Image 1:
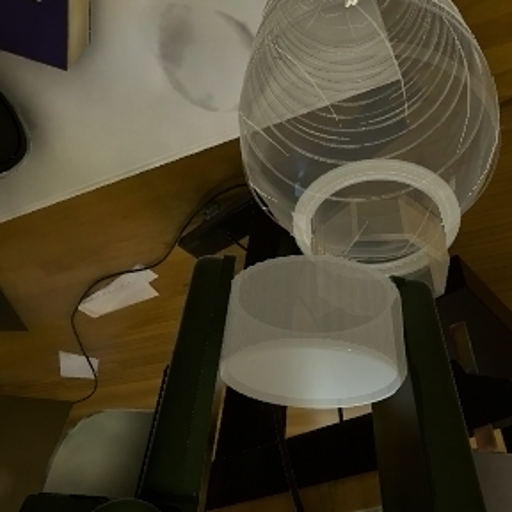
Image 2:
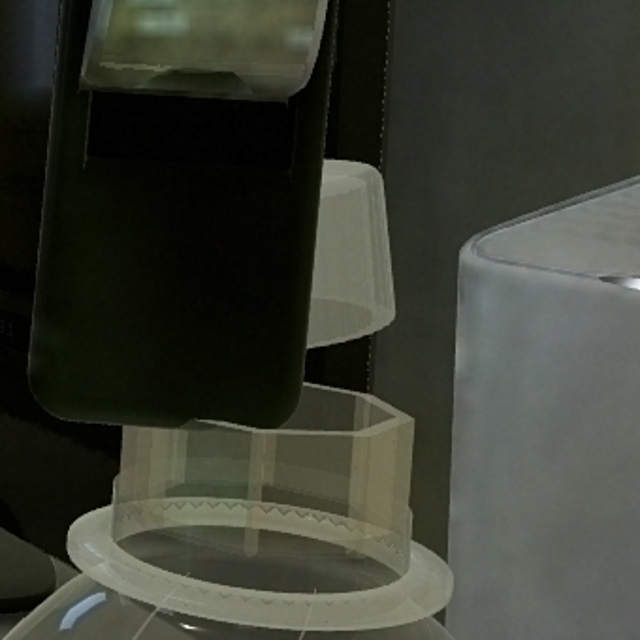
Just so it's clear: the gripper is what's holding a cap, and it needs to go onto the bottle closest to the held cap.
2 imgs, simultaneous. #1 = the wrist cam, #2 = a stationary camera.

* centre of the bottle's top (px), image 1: (381, 278)
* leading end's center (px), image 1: (312, 300)
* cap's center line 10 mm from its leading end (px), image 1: (311, 359)
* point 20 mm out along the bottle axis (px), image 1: (394, 389)
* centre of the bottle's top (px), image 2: (267, 402)
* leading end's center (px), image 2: (231, 322)
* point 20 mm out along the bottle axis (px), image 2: (284, 165)
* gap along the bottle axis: 4.7 mm
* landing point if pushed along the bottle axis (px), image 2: (227, 373)
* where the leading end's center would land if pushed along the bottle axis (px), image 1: (312, 279)

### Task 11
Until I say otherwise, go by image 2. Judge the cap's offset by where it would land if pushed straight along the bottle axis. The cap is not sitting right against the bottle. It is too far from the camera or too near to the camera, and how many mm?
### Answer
Too far from the camera, by 11.4 mm.

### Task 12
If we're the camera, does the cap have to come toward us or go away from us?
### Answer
toward us

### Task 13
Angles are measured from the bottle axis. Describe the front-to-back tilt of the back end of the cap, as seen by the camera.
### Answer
Leaning toward the camera

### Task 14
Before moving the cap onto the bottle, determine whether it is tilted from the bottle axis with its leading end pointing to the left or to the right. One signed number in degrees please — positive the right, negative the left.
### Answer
8

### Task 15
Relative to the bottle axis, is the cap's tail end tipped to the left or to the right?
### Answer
left

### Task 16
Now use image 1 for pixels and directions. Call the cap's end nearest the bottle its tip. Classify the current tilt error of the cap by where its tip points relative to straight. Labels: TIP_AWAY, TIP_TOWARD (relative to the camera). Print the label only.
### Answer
TIP_TOWARD

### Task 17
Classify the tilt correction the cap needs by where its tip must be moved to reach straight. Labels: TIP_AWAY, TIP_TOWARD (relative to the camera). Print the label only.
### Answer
TIP_AWAY
